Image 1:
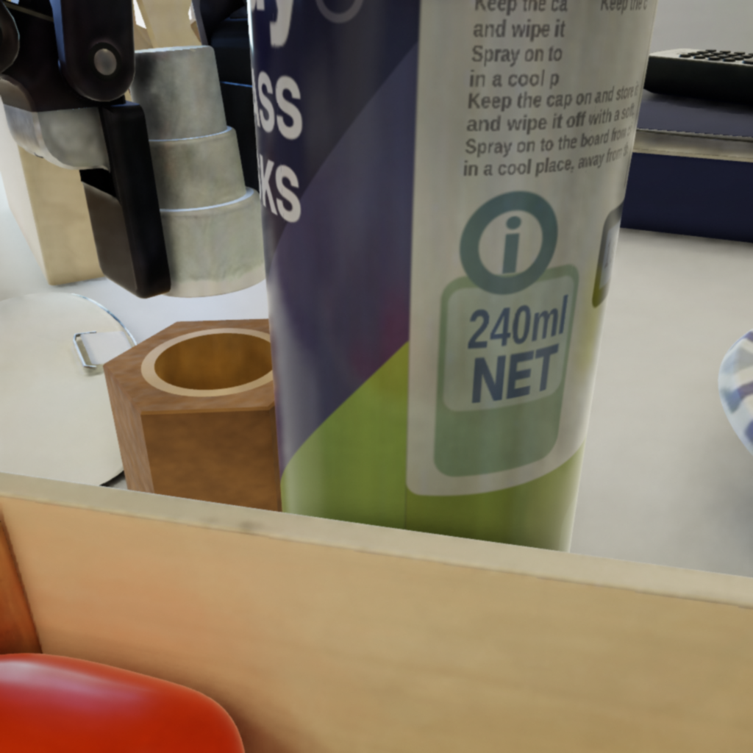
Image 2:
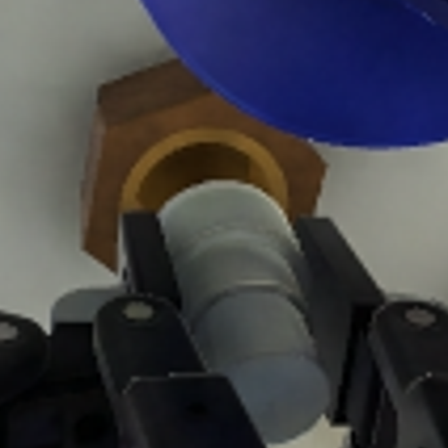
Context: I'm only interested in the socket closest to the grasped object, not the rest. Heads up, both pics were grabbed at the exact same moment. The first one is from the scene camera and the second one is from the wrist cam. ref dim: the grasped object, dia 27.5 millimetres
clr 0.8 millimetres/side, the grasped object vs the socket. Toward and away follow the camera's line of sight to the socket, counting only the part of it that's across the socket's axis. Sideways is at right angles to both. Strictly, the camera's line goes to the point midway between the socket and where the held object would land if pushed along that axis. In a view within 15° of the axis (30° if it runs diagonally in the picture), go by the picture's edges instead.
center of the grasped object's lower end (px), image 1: [209, 276]
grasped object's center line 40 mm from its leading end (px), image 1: [178, 86]
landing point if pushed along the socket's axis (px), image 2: [202, 207]
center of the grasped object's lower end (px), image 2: [217, 247]
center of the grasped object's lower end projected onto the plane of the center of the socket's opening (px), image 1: [219, 359]
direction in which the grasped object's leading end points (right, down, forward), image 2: [-0.07, -0.45, 0.89]
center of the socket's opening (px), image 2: [204, 209]
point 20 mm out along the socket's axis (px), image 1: [208, 280]
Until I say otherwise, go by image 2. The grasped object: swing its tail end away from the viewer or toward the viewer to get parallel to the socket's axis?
toward
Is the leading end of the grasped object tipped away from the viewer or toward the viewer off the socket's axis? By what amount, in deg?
toward, 4°
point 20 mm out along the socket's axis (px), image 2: [218, 247]
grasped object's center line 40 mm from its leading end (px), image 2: [258, 369]
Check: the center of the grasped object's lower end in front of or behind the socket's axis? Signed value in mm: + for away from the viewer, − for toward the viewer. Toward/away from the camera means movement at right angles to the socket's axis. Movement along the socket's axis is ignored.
-0.5
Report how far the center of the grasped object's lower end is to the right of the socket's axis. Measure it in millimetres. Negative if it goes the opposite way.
-0.1
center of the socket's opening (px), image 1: [217, 359]
